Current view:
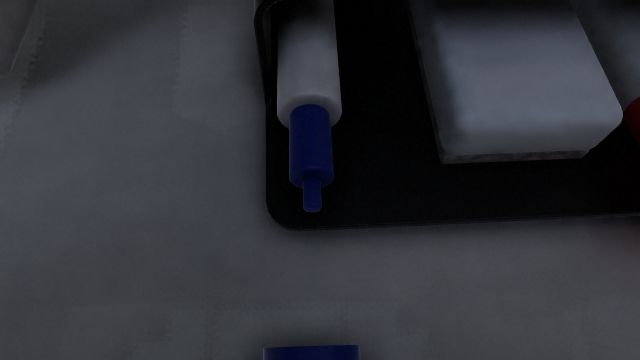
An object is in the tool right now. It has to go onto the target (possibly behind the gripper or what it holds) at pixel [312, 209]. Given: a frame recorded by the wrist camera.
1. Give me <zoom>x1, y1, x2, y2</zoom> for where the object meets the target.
<zoom>190, 130, 420, 360</zoom>
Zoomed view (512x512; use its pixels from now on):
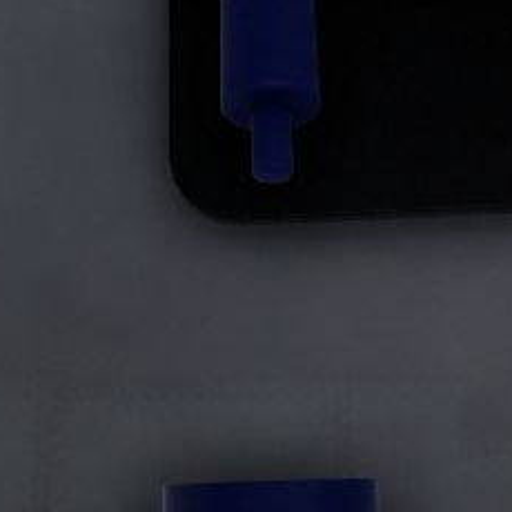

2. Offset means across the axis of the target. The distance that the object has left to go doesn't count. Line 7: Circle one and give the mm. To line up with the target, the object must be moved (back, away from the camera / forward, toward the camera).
Back, away from the camera, 2.4 mm

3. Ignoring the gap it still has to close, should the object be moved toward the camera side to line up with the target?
No

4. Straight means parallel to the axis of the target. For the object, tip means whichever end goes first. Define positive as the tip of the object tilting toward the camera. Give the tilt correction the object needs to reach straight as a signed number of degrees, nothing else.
-6.0

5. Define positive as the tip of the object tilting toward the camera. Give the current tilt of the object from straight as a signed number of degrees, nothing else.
6.0

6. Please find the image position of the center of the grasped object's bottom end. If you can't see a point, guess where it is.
(270,482)

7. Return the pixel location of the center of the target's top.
(272,177)

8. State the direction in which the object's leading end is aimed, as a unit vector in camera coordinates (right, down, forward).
[-0.03, -0.92, 0.38]

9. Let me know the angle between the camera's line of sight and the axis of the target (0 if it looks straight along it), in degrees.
65.6

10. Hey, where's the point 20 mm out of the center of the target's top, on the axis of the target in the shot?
(282,366)

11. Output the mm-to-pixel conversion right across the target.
9.4

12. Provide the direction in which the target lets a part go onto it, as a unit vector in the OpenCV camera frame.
[-0.05, -0.88, 0.47]

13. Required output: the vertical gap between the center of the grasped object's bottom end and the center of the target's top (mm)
30.7

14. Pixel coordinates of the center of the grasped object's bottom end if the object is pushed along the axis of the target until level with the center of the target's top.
(258,168)
